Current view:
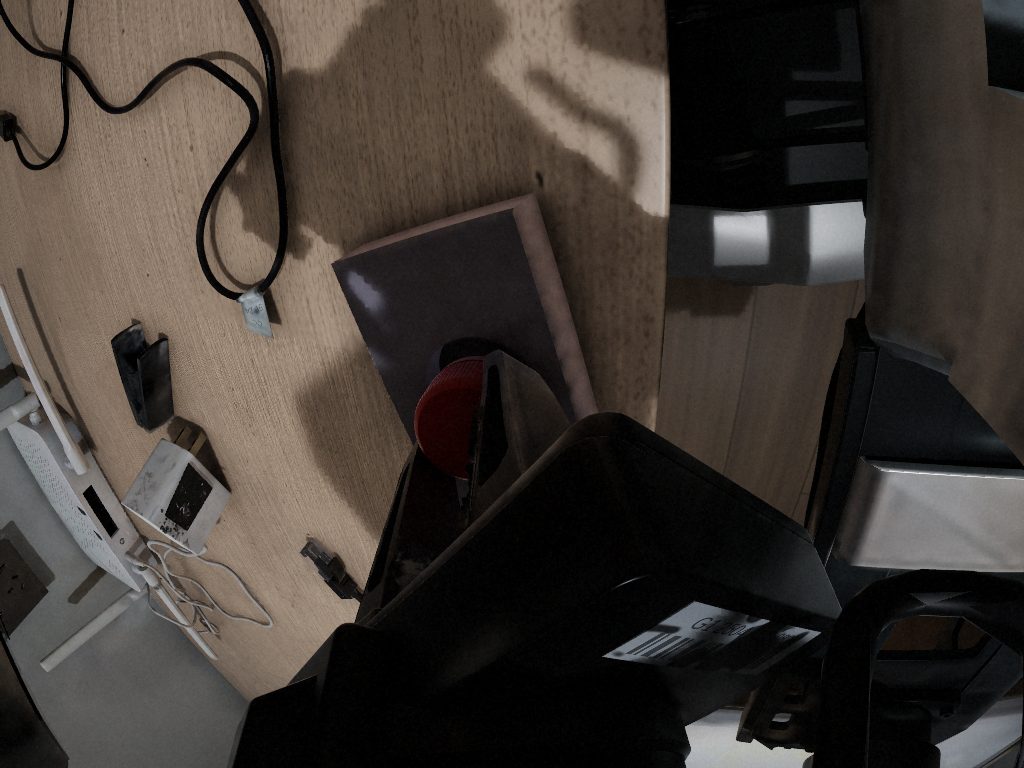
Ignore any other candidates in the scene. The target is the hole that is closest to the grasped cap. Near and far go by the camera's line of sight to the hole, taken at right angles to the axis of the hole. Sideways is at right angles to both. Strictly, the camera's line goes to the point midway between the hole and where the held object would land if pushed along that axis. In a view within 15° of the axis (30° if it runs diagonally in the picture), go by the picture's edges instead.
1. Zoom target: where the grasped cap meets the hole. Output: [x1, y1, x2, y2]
[380, 260, 600, 480]
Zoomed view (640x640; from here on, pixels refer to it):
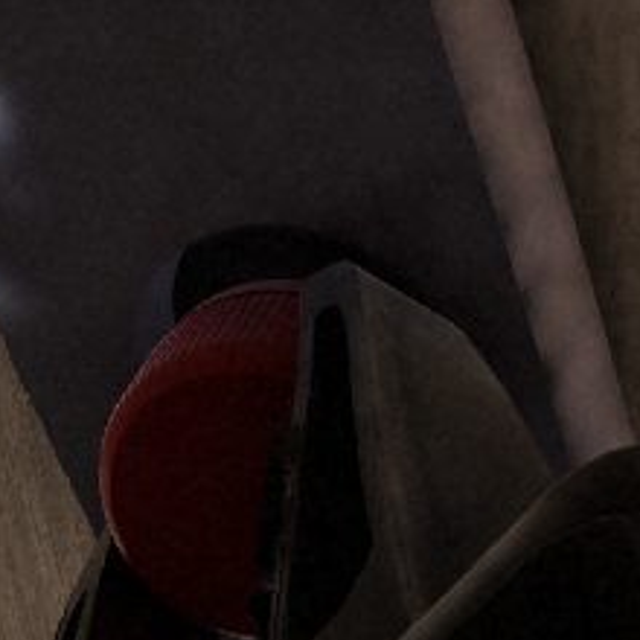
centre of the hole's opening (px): [299, 389]
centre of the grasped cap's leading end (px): [296, 428]
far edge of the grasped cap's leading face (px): [226, 541]
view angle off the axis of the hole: 38.8°
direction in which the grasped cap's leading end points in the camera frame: [0.18, -0.38, 0.91]
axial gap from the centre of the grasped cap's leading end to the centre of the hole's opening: 0.0050 m
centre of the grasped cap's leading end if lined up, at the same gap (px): [281, 416]
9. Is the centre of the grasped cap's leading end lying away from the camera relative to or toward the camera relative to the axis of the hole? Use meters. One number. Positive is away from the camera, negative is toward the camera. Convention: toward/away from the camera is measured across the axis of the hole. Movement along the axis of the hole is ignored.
0.0003
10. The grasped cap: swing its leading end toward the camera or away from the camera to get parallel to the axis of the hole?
toward
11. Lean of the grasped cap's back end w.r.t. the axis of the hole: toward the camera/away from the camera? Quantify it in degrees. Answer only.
11.6° toward
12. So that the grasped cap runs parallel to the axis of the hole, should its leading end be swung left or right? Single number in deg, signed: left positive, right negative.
-1.1
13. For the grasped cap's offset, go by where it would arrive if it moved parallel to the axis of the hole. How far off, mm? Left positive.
-1.8 mm
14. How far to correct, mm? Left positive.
1.8 mm
